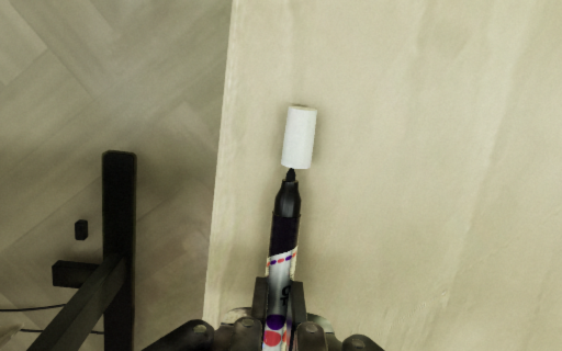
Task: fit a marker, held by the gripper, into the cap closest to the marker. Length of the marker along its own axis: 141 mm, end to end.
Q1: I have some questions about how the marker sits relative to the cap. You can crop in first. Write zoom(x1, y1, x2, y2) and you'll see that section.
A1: zoom(210, 150, 320, 260)
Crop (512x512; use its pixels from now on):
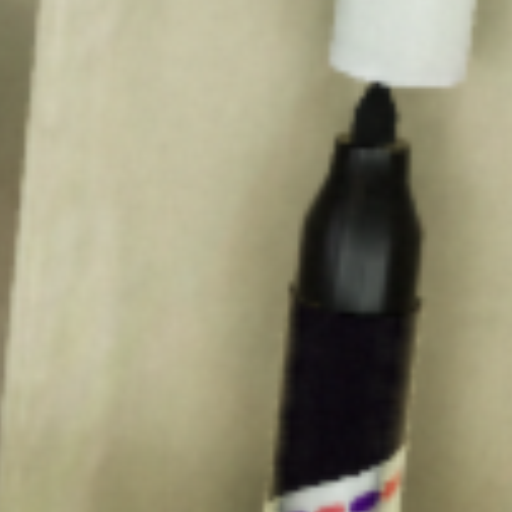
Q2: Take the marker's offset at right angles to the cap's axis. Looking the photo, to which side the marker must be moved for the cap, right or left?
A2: Right
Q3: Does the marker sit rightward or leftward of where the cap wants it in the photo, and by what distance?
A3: Leftward, 2 mm
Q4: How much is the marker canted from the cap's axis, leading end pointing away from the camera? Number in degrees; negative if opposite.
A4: 4
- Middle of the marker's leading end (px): (379, 81)
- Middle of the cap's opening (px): (397, 67)
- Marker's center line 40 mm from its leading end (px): (339, 438)
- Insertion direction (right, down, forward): [0.11, -0.95, -0.28]
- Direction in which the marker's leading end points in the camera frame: [0.10, -0.97, -0.22]
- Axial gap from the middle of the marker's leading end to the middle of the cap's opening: 0.1 cm
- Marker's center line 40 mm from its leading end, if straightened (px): (336, 428)
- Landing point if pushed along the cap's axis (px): (381, 69)
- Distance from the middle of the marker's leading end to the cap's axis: 0.2 cm
